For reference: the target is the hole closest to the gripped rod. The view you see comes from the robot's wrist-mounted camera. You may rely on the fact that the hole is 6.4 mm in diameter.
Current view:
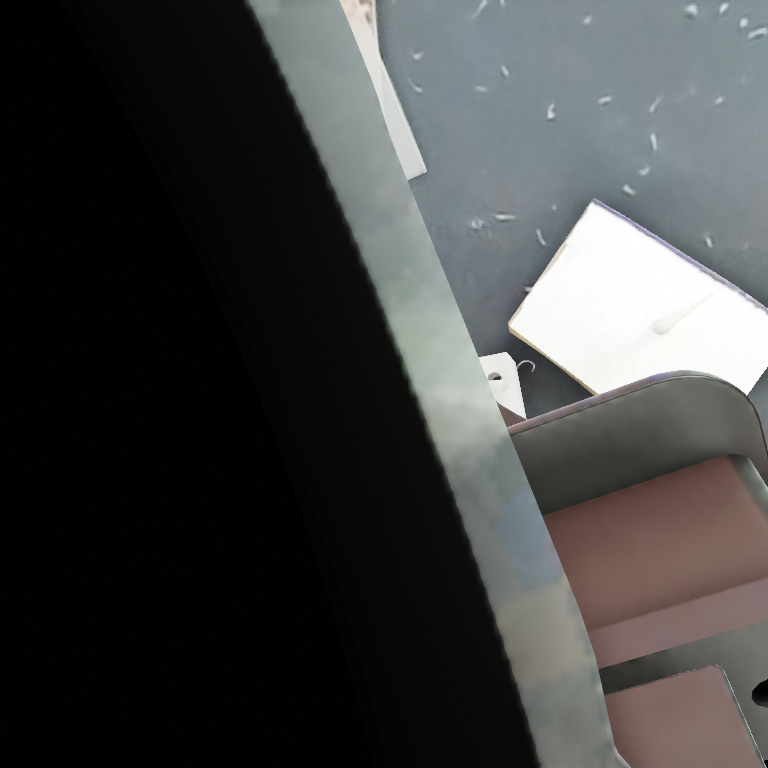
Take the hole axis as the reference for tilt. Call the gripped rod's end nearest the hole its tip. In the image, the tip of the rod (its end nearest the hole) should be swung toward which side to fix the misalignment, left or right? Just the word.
right
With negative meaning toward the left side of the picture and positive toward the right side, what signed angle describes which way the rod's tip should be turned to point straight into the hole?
+2°
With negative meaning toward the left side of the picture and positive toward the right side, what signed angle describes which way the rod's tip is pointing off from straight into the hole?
-2°
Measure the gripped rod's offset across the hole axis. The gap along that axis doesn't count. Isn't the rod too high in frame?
No
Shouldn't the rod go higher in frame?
Yes
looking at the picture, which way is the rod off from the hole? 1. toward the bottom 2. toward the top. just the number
1
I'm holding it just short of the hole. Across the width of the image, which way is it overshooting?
To the right.
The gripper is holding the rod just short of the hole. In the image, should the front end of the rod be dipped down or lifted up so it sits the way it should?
down
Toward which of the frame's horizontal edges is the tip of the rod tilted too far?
Toward the top edge
